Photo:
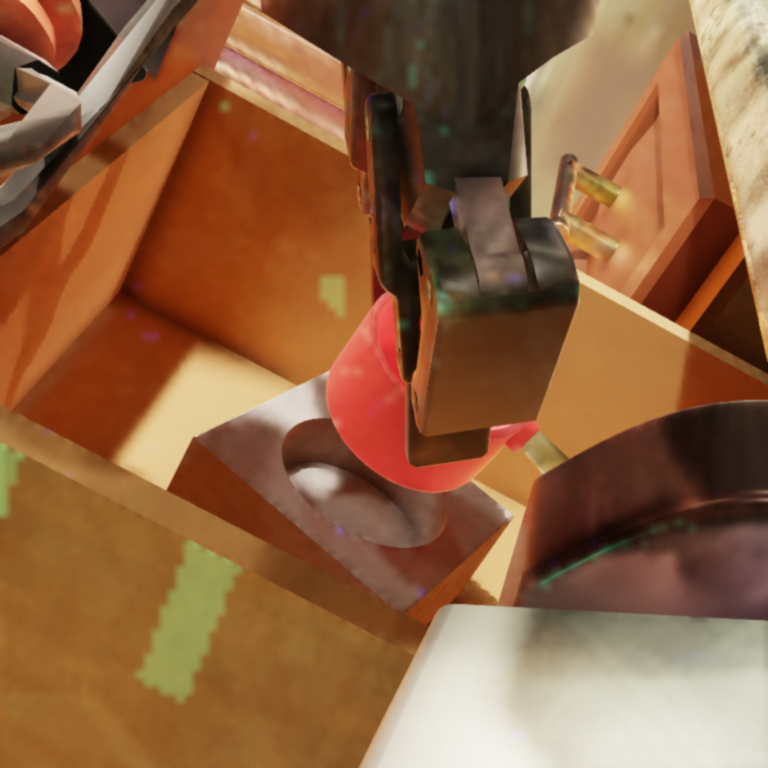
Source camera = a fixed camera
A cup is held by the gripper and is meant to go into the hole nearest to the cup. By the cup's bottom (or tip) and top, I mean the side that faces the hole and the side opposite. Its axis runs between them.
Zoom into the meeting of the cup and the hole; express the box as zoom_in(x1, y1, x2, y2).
zoom_in(250, 260, 580, 590)
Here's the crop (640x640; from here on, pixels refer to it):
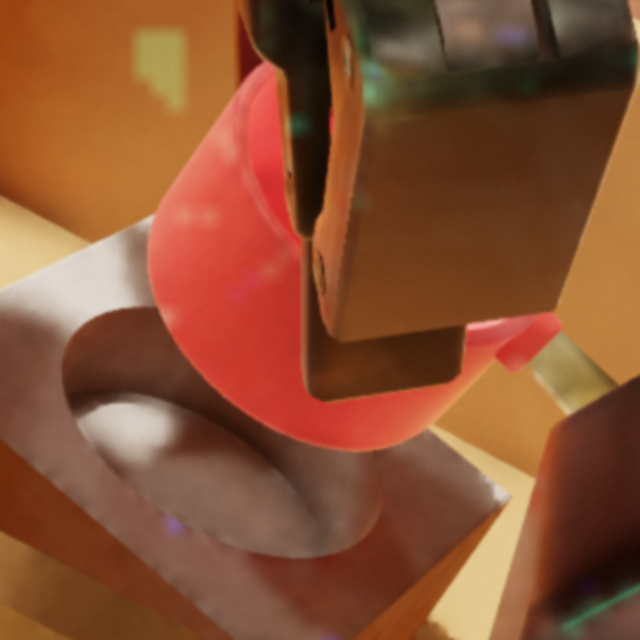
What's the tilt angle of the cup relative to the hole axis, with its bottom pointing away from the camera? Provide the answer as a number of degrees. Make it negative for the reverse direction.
12
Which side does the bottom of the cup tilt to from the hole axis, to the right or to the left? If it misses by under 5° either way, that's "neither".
left
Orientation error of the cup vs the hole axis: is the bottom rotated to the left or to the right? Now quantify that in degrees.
left, 6°
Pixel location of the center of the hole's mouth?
x=225, y=426
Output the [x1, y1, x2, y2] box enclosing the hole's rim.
[61, 306, 382, 557]
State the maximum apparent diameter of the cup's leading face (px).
336 px
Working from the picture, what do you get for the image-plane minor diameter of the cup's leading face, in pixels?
223 px
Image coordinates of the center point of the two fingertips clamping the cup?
x=340, y=245
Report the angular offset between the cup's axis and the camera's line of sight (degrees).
48°
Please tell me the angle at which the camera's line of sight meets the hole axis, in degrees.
56°
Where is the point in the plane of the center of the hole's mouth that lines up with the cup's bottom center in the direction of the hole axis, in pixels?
x=226, y=427
